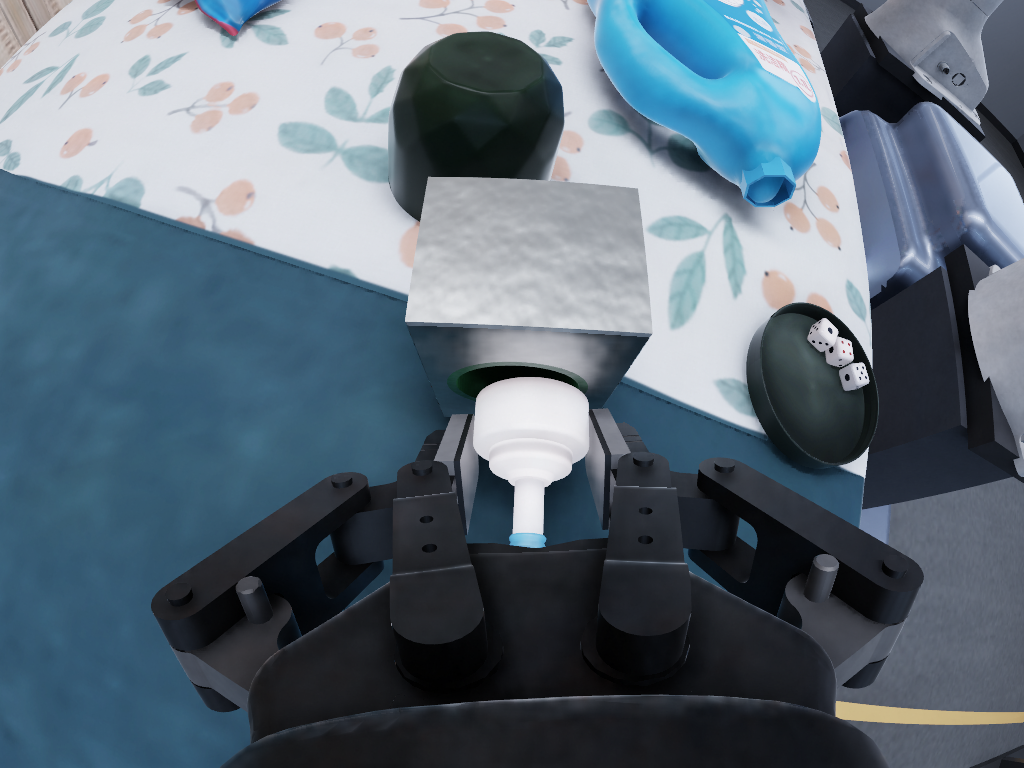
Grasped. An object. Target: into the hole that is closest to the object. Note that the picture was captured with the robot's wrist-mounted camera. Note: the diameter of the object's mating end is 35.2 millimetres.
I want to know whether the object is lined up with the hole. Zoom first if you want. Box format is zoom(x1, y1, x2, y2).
zoom(340, 300, 660, 620)
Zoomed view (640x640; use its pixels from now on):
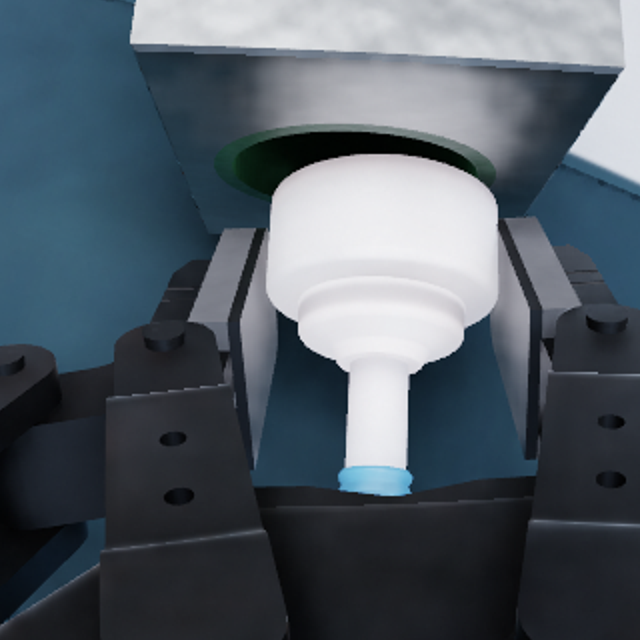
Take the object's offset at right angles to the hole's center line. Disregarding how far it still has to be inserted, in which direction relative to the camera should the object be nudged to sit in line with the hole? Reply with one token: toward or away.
toward
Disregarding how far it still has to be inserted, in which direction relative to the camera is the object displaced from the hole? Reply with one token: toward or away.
away
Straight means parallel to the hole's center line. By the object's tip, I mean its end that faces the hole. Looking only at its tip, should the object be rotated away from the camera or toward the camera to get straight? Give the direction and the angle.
Toward the camera, 11°
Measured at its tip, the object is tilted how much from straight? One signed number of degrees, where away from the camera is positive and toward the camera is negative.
+11°
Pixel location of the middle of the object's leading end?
(384, 209)
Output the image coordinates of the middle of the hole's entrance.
(354, 175)
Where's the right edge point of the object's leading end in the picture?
(496, 213)
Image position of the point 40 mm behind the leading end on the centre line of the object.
(376, 461)
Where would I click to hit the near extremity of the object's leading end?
(387, 151)
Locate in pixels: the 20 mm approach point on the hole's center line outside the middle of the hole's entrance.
(349, 304)
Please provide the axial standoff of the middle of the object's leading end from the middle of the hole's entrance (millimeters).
3.6 mm
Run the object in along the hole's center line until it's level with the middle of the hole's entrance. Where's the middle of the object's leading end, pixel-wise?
(384, 187)
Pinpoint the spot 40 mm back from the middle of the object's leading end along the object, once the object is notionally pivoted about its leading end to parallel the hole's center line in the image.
(375, 468)
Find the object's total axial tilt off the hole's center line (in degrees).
11°
